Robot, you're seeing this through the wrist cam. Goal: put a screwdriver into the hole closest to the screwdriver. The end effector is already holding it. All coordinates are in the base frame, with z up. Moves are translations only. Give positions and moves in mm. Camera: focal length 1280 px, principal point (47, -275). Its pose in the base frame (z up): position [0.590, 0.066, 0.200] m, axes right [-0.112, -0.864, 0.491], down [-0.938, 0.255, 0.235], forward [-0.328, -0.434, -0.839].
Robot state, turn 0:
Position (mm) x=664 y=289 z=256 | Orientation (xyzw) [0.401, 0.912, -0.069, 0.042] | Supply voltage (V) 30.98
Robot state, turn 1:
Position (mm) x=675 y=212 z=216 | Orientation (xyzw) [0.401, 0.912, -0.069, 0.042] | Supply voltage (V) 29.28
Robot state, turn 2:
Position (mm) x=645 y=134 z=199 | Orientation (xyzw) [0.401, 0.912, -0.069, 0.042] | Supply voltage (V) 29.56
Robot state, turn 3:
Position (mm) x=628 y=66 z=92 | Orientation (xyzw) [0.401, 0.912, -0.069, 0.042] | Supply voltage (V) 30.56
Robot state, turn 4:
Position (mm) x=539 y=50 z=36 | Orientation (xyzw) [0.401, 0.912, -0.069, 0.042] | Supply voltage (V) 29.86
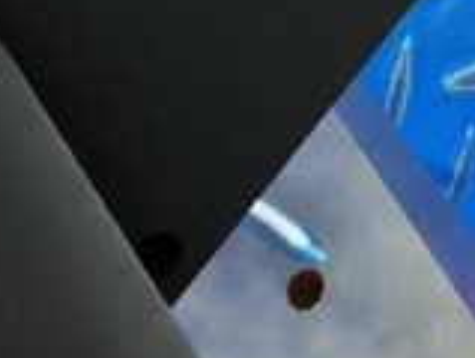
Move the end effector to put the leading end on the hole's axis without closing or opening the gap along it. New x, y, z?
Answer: x=535 y=55 z=33
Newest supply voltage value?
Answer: 29.86 V
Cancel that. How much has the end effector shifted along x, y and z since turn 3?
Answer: x=-89 y=-16 z=-56
